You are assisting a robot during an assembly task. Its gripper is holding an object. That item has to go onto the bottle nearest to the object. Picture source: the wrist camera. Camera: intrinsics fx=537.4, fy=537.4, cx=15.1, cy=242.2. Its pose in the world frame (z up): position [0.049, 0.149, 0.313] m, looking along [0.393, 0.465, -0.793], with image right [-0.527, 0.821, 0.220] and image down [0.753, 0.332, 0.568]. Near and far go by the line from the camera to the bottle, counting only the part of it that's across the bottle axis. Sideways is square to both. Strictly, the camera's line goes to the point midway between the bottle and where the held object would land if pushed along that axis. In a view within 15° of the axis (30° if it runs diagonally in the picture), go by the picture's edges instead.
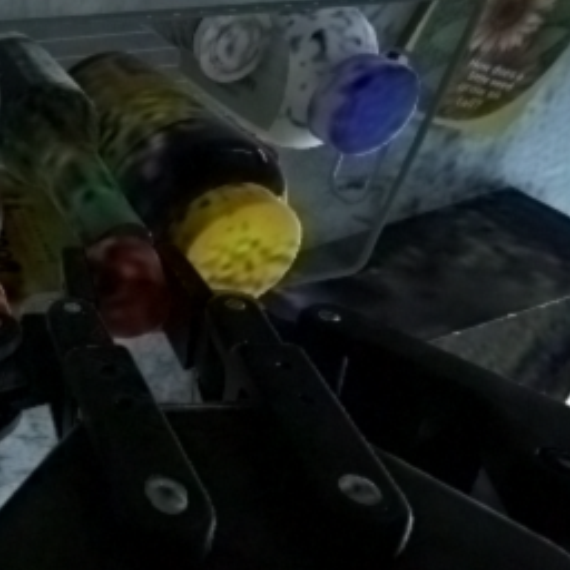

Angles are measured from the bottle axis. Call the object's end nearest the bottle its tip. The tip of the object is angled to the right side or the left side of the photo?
It is angled to the right side.

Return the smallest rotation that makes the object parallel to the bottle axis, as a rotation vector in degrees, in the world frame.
[-9, -9, 0]

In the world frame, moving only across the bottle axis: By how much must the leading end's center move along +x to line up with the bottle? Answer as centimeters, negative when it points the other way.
-0.21

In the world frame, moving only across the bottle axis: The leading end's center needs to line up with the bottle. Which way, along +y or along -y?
+y

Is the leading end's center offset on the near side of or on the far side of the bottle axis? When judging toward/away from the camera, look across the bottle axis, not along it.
Near side

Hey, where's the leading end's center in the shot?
[117, 267]

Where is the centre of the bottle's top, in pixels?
[122, 250]

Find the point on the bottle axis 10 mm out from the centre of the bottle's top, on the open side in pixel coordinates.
[134, 269]

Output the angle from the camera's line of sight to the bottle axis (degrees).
43

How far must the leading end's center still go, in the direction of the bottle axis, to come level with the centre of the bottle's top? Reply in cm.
0.89 cm

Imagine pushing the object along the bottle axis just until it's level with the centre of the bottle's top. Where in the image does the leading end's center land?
[107, 250]
